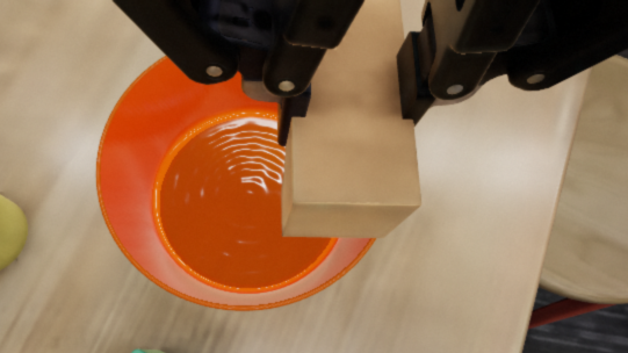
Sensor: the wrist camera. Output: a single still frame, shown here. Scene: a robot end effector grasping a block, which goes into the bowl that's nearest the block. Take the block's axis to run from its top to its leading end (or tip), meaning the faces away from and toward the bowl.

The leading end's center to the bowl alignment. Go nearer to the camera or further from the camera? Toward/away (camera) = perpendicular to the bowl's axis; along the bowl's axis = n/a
nearer

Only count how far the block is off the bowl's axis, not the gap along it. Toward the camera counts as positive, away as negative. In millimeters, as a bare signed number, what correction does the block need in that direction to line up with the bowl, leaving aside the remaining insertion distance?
6.2

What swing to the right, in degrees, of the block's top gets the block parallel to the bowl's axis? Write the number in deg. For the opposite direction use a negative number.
-3.3

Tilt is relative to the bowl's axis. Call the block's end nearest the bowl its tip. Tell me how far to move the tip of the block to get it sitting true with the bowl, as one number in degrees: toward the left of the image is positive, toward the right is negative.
-3.3°
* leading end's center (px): (328, 143)
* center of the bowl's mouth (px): (245, 158)
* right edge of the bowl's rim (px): (392, 168)
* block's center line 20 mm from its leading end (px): (338, 118)
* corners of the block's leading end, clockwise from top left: (280, 58), (370, 61), (383, 238), (281, 237)
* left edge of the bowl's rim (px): (102, 147)
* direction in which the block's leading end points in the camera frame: [-0.04, 0.30, 0.95]
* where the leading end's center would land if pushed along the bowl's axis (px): (327, 149)
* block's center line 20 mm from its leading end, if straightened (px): (335, 118)
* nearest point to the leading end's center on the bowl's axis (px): (245, 152)
